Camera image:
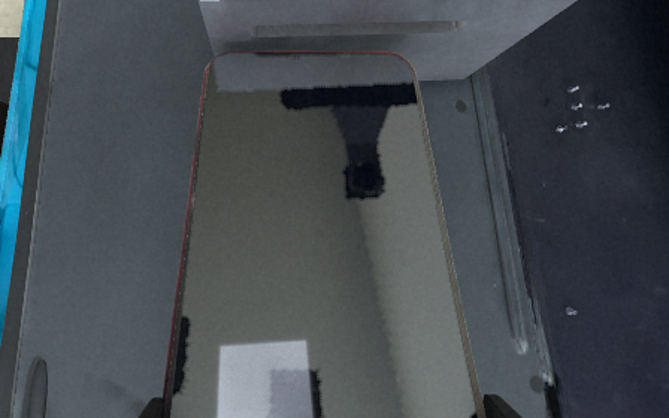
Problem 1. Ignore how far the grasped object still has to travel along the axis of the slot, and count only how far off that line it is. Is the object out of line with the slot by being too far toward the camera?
No
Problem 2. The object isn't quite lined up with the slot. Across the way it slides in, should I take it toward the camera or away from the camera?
toward
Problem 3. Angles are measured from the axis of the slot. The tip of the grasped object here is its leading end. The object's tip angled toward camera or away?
away
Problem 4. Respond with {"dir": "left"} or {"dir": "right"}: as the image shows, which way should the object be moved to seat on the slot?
{"dir": "right"}
